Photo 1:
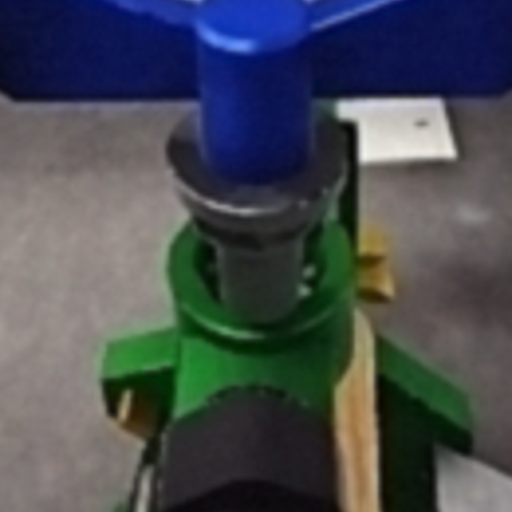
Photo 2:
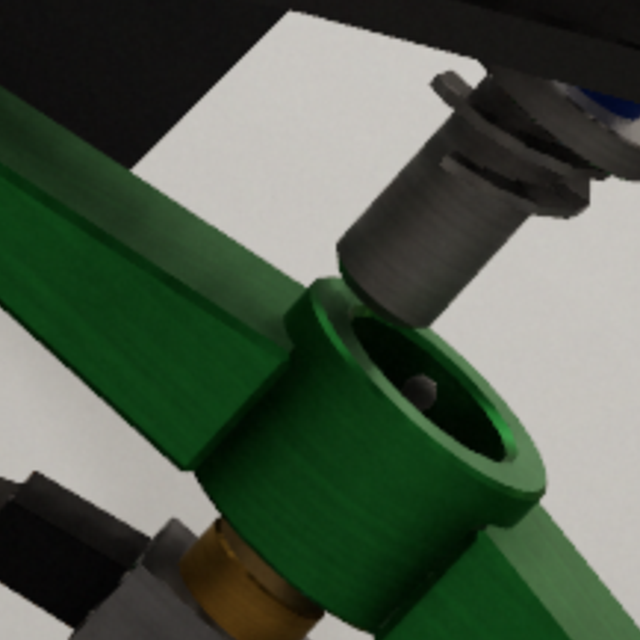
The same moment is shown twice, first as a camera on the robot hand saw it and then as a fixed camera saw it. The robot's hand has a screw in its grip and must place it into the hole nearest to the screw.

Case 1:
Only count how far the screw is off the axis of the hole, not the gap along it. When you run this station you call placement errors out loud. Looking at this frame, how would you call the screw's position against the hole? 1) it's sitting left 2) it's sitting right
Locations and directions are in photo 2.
1
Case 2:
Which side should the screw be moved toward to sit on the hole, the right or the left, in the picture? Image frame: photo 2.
right
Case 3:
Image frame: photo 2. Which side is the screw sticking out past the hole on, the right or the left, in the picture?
left
